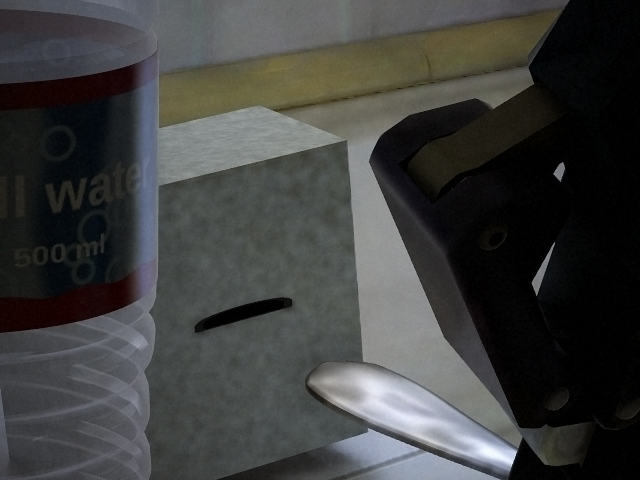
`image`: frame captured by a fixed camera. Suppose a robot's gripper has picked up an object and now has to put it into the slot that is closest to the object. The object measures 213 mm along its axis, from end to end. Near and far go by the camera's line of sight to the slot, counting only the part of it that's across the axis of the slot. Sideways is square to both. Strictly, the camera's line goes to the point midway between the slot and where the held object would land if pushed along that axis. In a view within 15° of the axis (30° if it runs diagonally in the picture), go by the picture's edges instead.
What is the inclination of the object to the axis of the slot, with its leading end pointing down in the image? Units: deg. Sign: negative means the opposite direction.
-1

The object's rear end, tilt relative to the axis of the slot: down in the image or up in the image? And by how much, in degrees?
down, 1°

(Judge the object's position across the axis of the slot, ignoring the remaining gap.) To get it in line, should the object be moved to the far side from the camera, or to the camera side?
To the camera side, 4.2 mm.

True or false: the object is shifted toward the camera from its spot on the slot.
False

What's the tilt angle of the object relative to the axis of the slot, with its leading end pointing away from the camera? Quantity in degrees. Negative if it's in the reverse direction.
-1

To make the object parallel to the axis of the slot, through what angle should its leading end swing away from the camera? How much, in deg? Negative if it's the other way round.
1
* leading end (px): (323, 365)
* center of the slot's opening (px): (243, 312)
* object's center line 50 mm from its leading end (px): (448, 437)

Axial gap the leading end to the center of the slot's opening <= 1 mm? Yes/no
no
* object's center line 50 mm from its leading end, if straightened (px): (447, 433)
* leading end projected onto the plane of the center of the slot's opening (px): (252, 325)
